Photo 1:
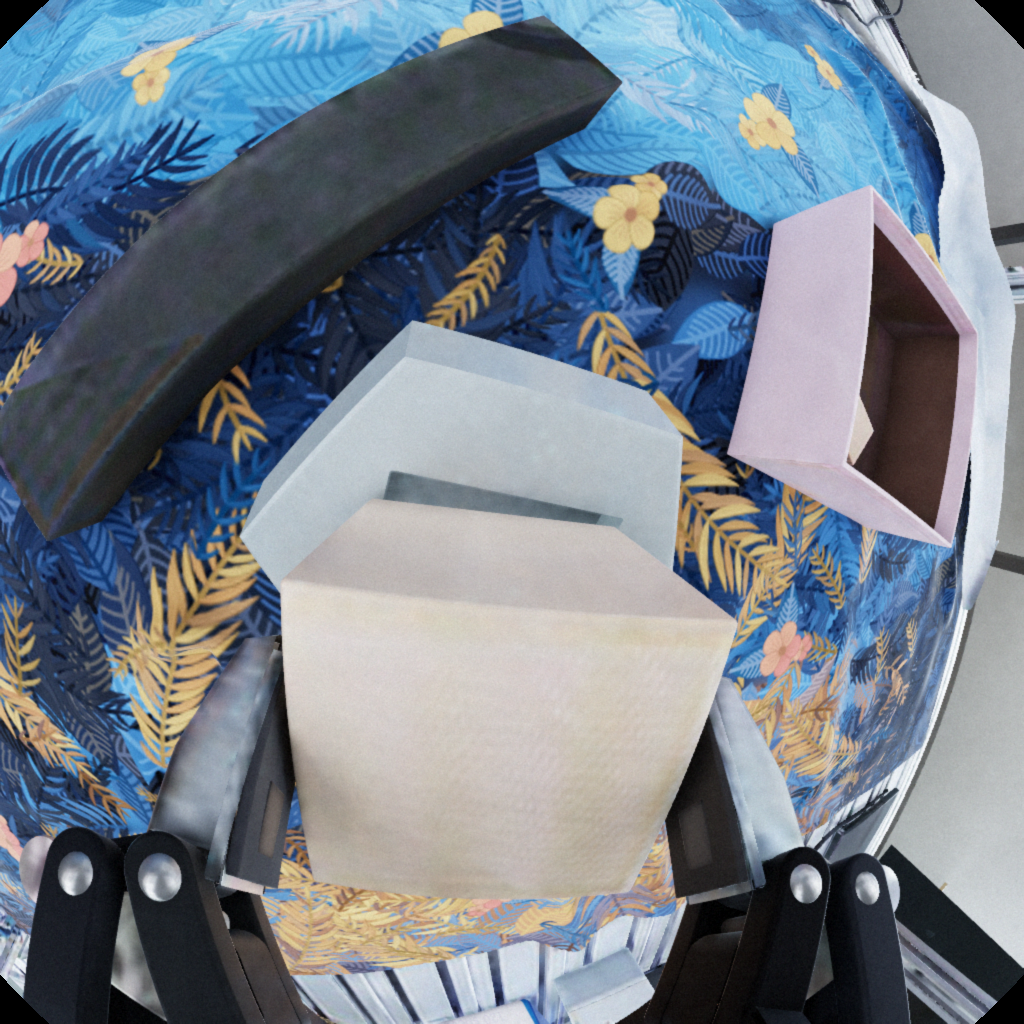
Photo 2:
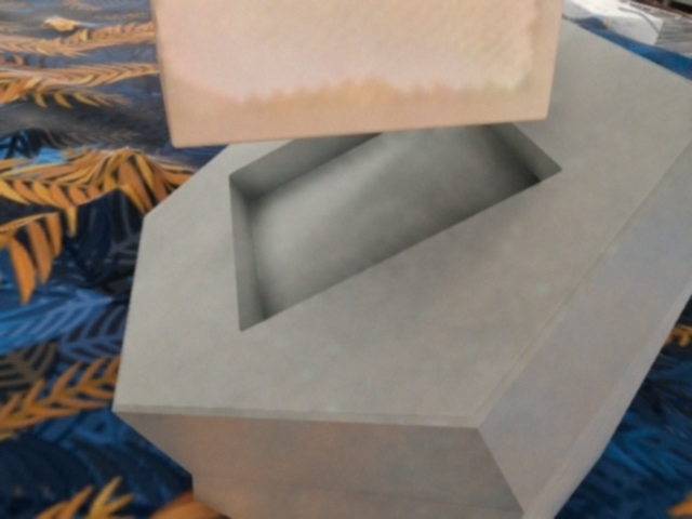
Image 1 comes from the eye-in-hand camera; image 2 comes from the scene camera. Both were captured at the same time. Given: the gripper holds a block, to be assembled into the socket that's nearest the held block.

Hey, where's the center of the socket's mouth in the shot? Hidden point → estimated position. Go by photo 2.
[358, 172]
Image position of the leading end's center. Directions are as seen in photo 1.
[480, 628]
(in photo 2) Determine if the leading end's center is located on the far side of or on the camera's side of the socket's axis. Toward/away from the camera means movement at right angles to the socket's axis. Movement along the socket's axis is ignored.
Far side
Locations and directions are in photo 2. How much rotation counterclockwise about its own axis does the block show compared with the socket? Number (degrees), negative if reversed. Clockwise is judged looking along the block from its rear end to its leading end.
9
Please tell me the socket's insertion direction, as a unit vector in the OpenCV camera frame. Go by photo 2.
[0.42, 0.68, 0.60]
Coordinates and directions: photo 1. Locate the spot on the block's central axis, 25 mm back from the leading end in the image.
[484, 680]
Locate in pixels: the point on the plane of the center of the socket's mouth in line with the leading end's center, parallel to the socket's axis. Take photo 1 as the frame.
[475, 578]
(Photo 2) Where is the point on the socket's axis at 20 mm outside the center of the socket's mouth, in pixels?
[316, 92]
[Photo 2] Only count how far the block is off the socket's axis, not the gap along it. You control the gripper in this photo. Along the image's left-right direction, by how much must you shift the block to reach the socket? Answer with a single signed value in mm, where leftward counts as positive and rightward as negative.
+0.8 mm
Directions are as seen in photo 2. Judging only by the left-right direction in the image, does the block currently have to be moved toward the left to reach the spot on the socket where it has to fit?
Yes
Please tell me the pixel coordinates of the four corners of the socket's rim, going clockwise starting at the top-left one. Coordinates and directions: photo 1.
[390, 469], [624, 518], [537, 651], [356, 629]
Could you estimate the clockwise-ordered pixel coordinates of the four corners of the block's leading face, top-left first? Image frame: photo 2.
[161, 85], [406, 73], [548, 120], [172, 149]
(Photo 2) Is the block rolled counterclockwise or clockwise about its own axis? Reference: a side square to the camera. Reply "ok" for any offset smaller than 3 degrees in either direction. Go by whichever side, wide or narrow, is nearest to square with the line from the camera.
Counterclockwise
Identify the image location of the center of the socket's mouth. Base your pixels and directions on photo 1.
[478, 580]
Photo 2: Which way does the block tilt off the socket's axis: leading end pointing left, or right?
Left
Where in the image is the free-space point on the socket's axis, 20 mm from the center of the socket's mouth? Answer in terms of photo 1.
[484, 640]
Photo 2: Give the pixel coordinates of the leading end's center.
[324, 100]
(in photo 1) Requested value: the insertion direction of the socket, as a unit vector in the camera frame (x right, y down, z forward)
[-0.13, -0.64, 0.76]
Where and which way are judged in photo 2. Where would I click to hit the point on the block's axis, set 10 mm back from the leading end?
[323, 45]
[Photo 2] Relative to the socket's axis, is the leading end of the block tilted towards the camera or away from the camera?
Towards
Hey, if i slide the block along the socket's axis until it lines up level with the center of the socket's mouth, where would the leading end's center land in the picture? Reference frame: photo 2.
[360, 168]
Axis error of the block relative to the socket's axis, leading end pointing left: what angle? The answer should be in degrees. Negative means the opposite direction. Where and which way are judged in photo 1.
0
